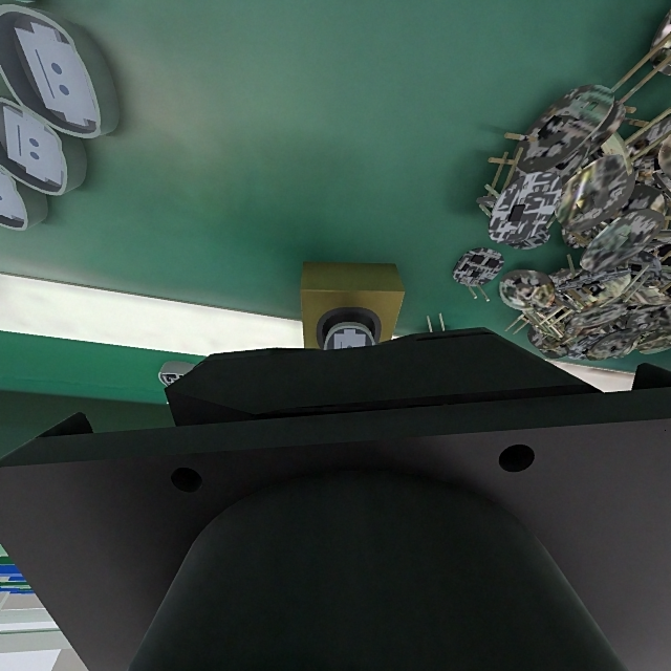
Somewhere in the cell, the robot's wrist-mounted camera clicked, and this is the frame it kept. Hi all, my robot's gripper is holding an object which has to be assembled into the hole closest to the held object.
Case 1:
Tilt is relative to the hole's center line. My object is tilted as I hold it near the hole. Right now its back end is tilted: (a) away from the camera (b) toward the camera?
b

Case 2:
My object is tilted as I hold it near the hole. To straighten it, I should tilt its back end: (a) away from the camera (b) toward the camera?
a
